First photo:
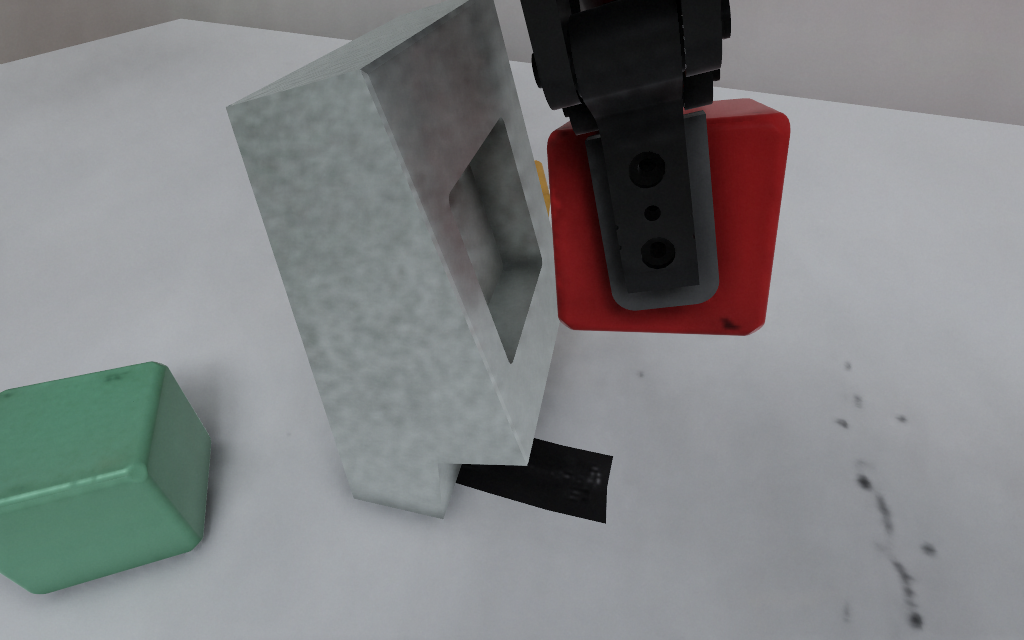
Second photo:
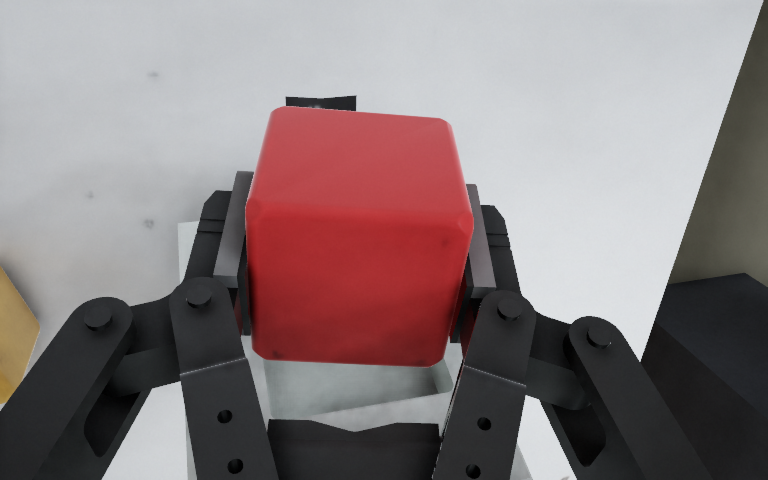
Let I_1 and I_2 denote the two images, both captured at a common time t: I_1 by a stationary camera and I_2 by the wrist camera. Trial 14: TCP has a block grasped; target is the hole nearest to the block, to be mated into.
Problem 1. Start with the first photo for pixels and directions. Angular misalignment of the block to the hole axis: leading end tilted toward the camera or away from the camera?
toward
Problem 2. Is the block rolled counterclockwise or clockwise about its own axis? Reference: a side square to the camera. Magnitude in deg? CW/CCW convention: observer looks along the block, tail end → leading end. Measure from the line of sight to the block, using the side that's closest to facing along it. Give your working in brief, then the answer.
Across its leading end, its midline runs from x=563, y=121 to x=572, y=294
Square to the camera, that would run from x=567, y=122 to x=568, y=300
So it's rolled about 15° counterclockwise
So: counterclockwise, 15 deg
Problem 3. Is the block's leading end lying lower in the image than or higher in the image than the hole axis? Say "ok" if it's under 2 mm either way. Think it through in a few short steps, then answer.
Leading end at x=567, y=214, hole at x=506, y=237
Gap along the axis ≈ 18.5 mm
Pushed straight in, it lands at x=504, y=223
Its miss has a component of 14.4 px up in the image
Scale that way ≈ 3.56 px/mm
Offset = 14.4 / 3.56 = 4.0 mm
So: higher
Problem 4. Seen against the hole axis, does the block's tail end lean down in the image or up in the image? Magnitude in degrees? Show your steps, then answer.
Leading end at x=567, y=214
30 mm back along its center line: x=684, y=210
If it were straight, that would be at x=684, y=197
The difference has a component of 13.0 px down in the image
At about 4.02 px/mm, that's 13.0 / 4.02 = 3.2 mm
Its tail end leans asin(3.2 / 30) = 6° that way, so its leading end points up in the image
So: down, 6 deg
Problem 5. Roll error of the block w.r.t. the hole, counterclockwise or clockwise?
clockwise
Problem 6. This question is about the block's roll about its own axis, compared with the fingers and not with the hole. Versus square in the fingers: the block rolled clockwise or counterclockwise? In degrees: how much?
0 deg
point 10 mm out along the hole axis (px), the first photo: x=540, y=233
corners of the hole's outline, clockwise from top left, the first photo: x=502, y=114, x=543, y=262, x=511, y=368, x=446, y=197
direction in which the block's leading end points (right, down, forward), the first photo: [-0.96, -0.03, 0.28]
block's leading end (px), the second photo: x=349, y=301
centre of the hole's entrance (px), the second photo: x=347, y=330
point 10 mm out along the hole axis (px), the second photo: x=350, y=310
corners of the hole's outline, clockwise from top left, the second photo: x=251, y=277, x=406, y=259, x=456, y=390, x=271, y=422
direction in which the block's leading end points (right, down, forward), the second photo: [-0.10, 0.78, 0.61]
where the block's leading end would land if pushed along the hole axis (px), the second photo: x=345, y=341
